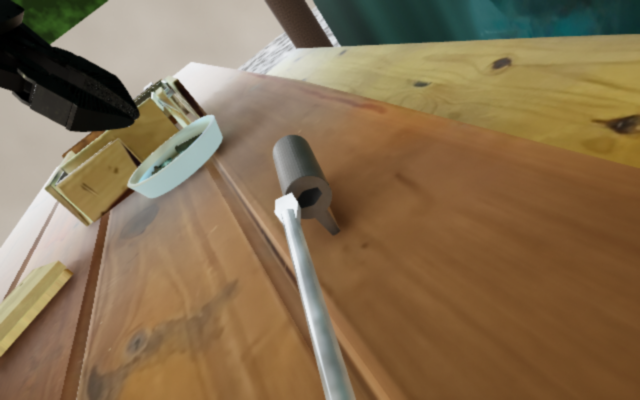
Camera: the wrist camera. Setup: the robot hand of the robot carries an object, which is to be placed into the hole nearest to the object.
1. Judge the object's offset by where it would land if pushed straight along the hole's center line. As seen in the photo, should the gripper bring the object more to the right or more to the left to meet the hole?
It should bring it more to the right.
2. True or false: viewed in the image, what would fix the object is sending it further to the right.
True
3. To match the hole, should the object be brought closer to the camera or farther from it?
Farther
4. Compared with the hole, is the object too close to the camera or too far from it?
Too close
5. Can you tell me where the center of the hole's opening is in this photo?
(308, 198)
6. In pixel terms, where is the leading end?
(284, 197)
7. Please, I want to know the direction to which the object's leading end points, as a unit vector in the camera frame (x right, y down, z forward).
[-0.19, -0.42, 0.89]
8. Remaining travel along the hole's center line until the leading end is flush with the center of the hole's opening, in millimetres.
1.7 mm
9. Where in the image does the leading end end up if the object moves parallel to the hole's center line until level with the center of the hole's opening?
(283, 195)
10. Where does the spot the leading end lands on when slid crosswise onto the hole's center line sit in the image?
(309, 199)
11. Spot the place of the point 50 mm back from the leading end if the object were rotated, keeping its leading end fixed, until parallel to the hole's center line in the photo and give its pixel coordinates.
(301, 266)
